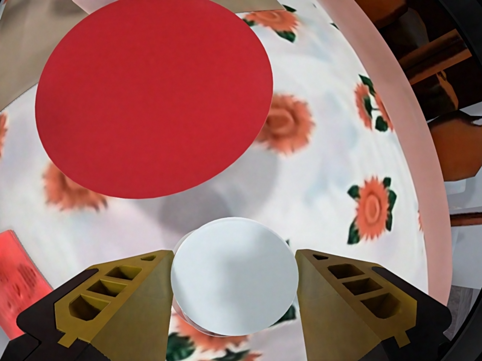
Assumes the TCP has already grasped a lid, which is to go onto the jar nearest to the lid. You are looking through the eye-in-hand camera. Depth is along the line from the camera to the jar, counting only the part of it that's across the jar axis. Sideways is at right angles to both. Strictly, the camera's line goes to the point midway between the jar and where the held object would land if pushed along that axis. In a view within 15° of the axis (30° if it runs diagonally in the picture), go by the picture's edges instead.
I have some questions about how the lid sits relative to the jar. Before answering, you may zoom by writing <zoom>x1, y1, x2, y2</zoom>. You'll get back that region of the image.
<zoom>90, 91, 360, 361</zoom>
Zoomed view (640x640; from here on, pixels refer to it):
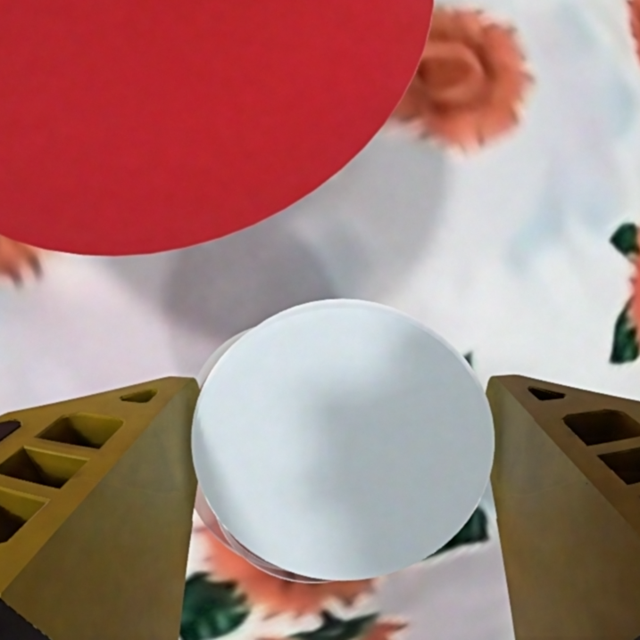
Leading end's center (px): (342, 438)
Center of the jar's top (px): (330, 493)
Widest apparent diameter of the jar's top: 226 px
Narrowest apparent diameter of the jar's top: 194 px
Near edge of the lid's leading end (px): (270, 317)
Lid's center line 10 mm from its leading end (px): (342, 454)
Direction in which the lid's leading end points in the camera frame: [-0.03, 0.14, 0.99]
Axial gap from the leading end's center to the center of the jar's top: 8 mm
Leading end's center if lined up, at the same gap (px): (339, 508)
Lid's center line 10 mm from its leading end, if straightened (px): (357, 454)
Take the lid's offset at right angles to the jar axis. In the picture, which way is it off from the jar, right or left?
right
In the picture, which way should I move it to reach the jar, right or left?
left
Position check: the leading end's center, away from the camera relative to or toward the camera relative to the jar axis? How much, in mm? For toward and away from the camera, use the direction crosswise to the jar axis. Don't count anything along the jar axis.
Toward, 13 mm
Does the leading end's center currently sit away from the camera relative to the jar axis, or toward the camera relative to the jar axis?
Toward
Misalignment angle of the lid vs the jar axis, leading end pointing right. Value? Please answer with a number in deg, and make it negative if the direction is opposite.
12
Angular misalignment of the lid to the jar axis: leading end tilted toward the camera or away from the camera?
Away
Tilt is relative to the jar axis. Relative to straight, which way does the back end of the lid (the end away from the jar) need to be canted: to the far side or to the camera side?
Far side
